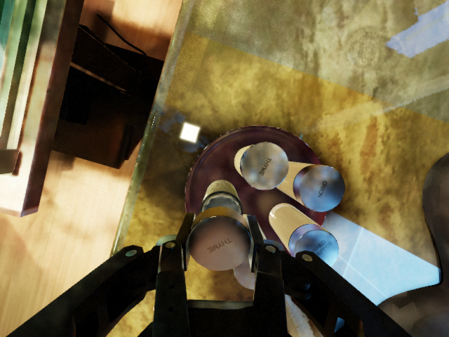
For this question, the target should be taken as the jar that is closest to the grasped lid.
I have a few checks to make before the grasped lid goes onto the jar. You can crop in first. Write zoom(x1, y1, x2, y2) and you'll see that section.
zoom(160, 150, 280, 270)
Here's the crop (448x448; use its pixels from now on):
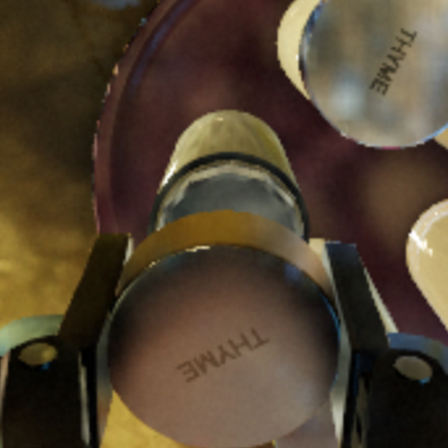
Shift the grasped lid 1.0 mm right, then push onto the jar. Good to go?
Not yet. Tilt the grasped lid's back end 9 degrees to the near side, pivoting on its leading end. Then make that move, and guide it straight on.
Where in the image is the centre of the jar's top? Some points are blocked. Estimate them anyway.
(229, 246)
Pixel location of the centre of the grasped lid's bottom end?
(224, 309)
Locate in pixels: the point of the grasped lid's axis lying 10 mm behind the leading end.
(223, 342)
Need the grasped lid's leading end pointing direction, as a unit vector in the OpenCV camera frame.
[0.01, -0.24, 0.97]
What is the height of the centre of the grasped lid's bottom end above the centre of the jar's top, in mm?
35.8
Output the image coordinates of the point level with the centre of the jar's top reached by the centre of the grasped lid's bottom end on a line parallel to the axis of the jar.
(225, 246)
